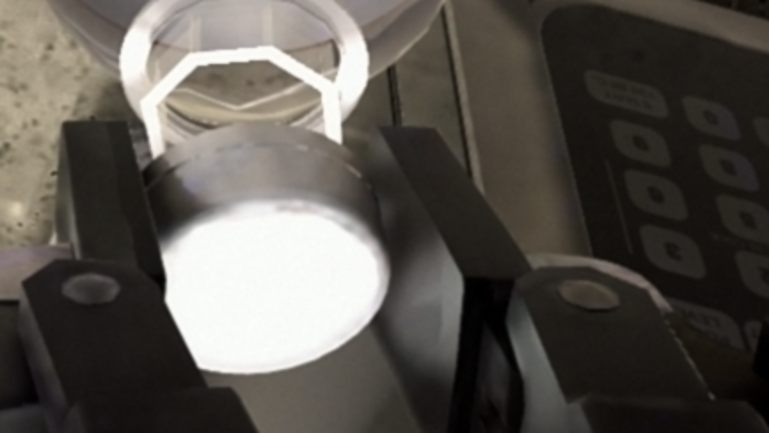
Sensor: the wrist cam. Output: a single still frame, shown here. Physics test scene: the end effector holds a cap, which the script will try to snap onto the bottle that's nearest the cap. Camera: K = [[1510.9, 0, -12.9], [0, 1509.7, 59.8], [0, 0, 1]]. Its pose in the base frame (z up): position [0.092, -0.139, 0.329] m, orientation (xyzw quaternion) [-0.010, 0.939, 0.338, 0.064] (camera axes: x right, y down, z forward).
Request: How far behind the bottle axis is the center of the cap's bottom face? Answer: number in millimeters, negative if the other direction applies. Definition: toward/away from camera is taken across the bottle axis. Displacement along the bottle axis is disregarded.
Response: 4
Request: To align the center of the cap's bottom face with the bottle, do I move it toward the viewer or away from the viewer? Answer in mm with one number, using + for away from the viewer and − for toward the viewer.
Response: -4
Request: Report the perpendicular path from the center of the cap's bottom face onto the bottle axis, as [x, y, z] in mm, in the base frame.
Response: [0.6, -4.1, 0.0]
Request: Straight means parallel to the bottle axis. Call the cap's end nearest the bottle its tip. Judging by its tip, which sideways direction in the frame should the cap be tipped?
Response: Right
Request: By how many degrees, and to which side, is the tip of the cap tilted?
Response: 8° to the left
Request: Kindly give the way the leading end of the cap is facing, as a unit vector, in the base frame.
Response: [0.14, 0.01, -0.99]
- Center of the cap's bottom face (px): (245, 216)
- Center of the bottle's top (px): (242, 124)
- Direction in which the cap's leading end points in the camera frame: [-0.01, -0.63, 0.78]
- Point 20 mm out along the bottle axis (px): (243, 253)
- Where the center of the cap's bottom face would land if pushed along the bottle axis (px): (244, 151)
